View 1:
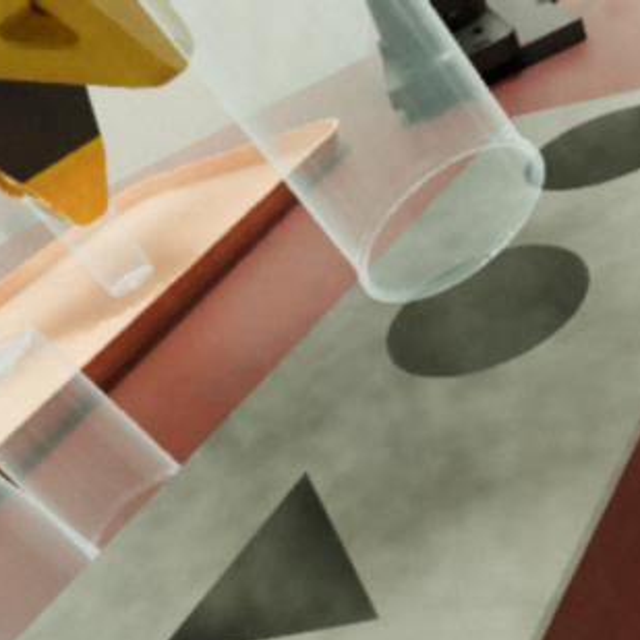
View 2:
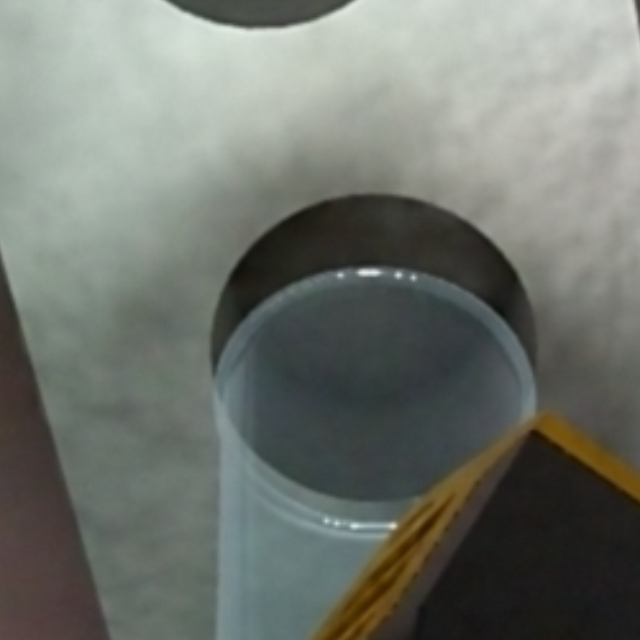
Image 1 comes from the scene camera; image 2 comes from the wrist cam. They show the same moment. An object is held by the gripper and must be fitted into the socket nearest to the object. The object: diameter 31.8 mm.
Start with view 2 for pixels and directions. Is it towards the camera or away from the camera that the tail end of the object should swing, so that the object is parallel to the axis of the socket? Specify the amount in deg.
towards, 14 degrees
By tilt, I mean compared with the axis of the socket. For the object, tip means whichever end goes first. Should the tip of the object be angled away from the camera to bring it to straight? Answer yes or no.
yes
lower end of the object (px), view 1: (447, 220)
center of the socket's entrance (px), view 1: (482, 305)
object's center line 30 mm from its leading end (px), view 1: (313, 41)
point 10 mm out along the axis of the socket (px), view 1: (460, 253)
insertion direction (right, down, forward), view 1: [0.40, 0.72, 0.57]
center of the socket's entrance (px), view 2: (373, 351)
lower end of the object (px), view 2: (374, 401)
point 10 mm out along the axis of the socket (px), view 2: (373, 384)
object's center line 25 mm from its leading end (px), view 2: (368, 558)
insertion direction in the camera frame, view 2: [0.01, -0.33, 0.94]
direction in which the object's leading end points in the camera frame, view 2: [0.03, -0.55, 0.84]
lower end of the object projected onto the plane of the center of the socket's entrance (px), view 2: (374, 349)
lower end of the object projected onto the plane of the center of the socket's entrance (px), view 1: (483, 304)
